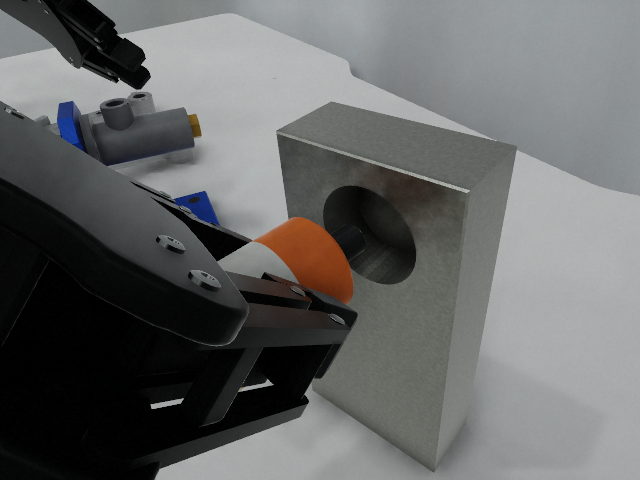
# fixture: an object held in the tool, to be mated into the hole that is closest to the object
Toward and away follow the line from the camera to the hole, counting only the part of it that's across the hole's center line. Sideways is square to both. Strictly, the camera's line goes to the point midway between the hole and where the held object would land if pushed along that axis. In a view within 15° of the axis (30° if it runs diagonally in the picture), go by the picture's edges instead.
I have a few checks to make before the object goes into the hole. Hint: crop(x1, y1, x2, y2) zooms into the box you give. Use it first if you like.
crop(260, 120, 450, 310)
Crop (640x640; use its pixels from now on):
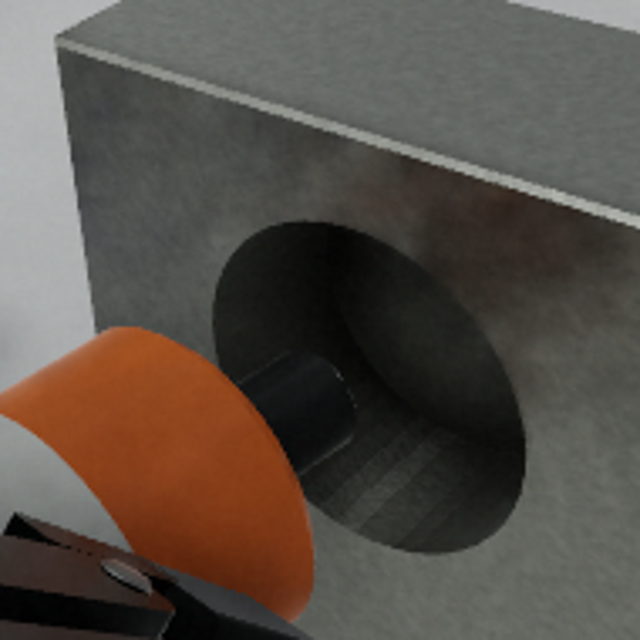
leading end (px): (321, 394)
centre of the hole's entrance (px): (359, 394)
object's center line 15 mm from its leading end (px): (186, 483)
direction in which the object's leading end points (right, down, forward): [0.74, -0.47, 0.49]
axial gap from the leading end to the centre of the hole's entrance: 4.6 mm
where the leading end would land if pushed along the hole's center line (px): (354, 366)
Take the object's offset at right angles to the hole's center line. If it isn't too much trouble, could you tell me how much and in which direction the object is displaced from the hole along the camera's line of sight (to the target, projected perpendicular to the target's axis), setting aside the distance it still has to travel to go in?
1.8 mm toward the camera
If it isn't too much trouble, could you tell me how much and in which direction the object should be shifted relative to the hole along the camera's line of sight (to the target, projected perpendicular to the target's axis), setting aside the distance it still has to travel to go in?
1.8 mm away from the camera
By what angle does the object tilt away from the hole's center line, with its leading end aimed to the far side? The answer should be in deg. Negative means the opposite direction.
-6
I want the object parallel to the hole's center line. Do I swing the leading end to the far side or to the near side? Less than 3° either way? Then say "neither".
far side
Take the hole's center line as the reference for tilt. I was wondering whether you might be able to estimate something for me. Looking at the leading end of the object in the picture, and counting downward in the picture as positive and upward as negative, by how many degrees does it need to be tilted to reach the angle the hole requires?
-5°
